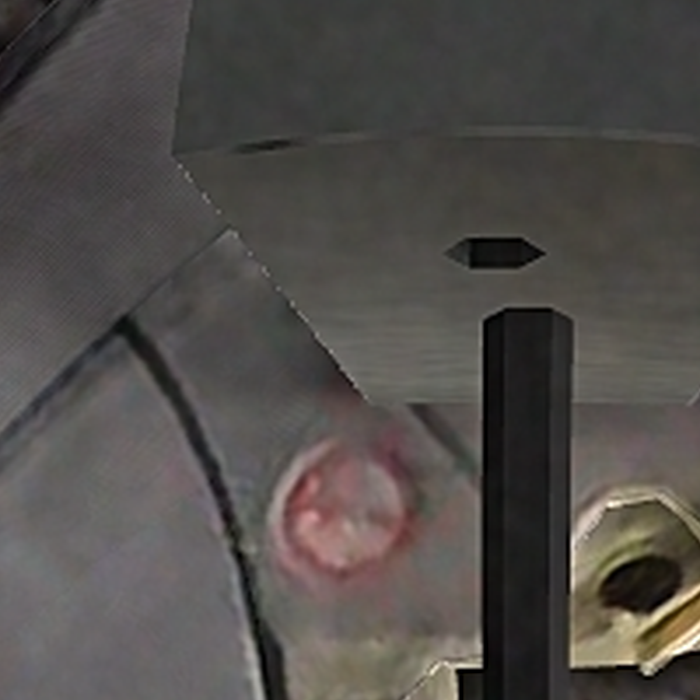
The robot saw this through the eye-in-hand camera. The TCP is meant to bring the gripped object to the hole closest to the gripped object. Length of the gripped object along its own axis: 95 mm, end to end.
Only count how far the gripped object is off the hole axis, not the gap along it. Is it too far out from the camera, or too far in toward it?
Too far in toward the camera, 8.9 mm.

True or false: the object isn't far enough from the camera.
True
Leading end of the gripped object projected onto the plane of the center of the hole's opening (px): (530, 220)

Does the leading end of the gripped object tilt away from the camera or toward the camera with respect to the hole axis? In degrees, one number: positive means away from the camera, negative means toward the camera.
-1
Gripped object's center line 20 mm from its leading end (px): (525, 531)
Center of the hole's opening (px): (493, 253)

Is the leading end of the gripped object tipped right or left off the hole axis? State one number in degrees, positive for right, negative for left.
0
